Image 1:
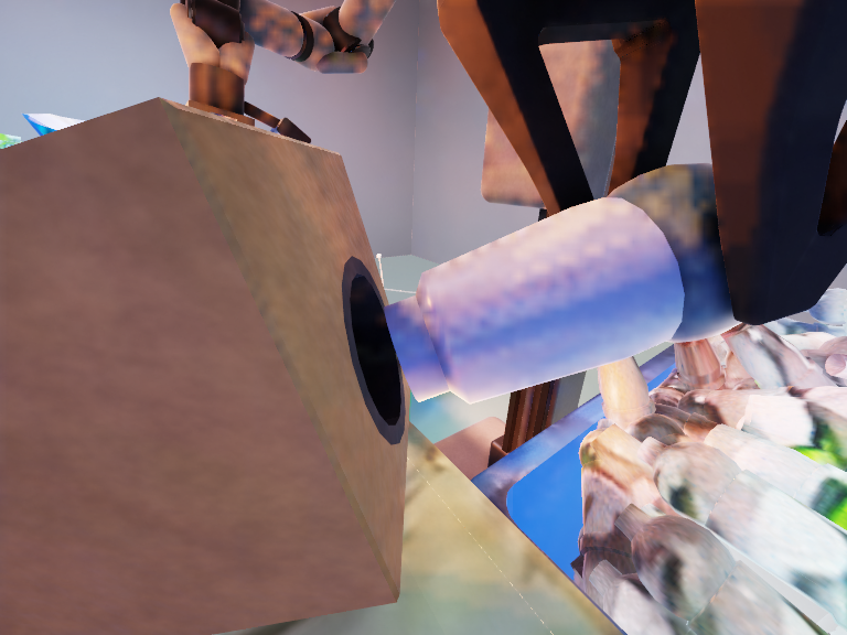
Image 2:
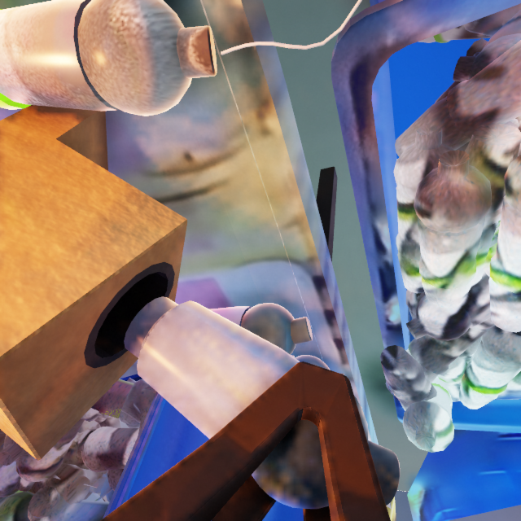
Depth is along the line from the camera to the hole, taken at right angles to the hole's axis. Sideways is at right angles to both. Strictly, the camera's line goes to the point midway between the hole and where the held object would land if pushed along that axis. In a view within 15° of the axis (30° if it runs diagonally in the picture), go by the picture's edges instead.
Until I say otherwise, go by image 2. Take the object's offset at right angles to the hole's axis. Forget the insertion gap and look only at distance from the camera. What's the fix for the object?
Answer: Move it toward the camera.
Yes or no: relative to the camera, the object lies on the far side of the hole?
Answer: Yes
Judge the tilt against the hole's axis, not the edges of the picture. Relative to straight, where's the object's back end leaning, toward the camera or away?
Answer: It's leaning toward the camera.
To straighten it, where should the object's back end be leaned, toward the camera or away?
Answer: It should be leaned away from the camera.
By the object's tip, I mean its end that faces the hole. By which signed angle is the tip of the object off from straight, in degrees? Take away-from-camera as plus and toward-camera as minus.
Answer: +8.0°
